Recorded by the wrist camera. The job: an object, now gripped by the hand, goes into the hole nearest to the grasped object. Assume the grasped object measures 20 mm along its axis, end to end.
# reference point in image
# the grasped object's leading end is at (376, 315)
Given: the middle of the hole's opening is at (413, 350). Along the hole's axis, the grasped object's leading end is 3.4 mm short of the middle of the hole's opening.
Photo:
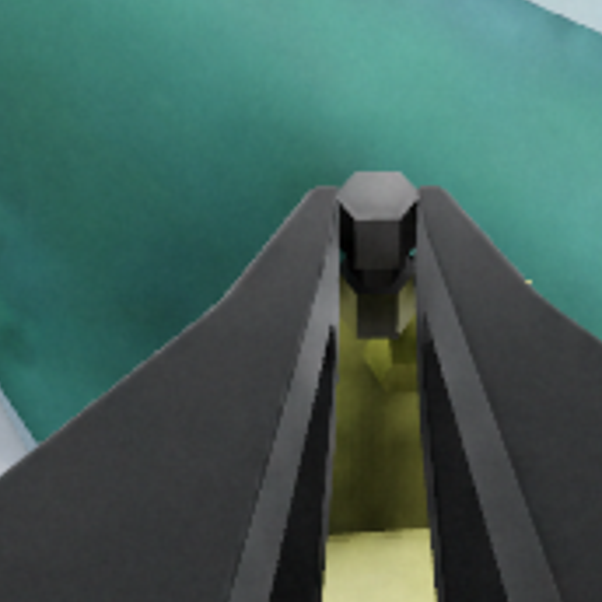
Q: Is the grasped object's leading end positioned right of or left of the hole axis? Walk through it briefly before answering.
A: Leading end at (376, 315), hole at (413, 350)
Gap along the axis ≈ 3.4 mm
Pushed straight in, it lands at (378, 331)
Its miss has a component of 33.0 px left
Scale that way ≈ 7.86 px/mm
Offset = 33.0 / 7.86 = 4.2 mm
So: Left
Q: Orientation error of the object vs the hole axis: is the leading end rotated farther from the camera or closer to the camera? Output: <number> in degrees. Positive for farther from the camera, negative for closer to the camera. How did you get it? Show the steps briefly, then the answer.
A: If it were straight, the object would be seen about 36° from end-on
It's seen about 44° from end-on
Its back end leans 44 - 36 = 8° farther from the camera, so its leading end points closer to the camera
So: -8
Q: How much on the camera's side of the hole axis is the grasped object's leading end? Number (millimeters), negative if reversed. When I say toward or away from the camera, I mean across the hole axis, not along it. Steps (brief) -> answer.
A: Leading end at (376, 315), hole at (413, 350)
Gap along the axis ≈ 3.4 mm
Pushed straight in, it lands at (378, 331)
Its miss has a component of 22.8 px farther from the camera
Scale that way ≈ 6.77 px/mm
Offset = 22.8 / 6.77 = 3.4 mm
So: -3.4
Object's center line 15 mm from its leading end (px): (377, 223)
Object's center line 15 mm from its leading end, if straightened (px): (368, 237)
